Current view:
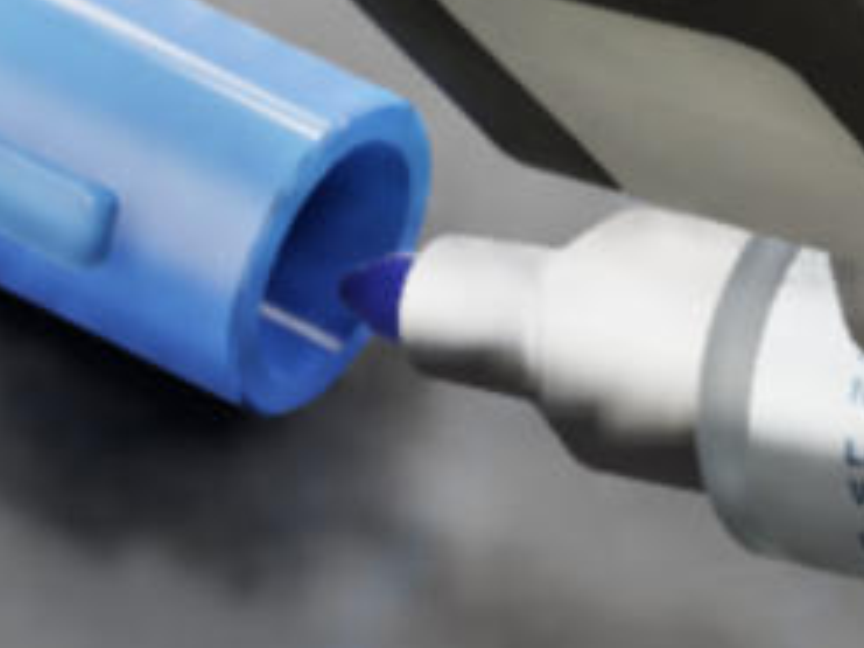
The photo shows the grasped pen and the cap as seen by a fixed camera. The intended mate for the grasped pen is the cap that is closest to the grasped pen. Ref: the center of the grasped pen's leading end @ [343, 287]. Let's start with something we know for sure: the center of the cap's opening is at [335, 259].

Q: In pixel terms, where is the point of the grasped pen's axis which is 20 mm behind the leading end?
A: [670, 348]
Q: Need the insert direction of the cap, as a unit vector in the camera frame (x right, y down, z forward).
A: [-0.83, -0.41, 0.39]
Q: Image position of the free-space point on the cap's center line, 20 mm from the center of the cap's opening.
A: [666, 421]
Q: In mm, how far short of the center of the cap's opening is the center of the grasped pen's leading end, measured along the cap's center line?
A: 1.6 mm
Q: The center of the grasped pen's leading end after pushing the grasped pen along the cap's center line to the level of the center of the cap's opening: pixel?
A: [316, 274]
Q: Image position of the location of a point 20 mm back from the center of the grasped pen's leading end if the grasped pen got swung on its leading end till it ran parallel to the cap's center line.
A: [677, 450]
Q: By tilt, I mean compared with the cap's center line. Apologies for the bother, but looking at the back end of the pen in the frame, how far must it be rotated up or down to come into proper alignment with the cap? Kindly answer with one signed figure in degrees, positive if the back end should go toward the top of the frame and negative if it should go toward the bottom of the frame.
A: -12°
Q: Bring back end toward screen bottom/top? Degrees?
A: Toward screen bottom, 12°
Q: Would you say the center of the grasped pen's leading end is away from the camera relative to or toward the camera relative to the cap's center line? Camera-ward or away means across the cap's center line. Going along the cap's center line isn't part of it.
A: Toward
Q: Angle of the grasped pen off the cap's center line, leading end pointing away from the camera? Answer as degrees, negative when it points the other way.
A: 13
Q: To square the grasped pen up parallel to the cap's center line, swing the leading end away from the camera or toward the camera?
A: Toward
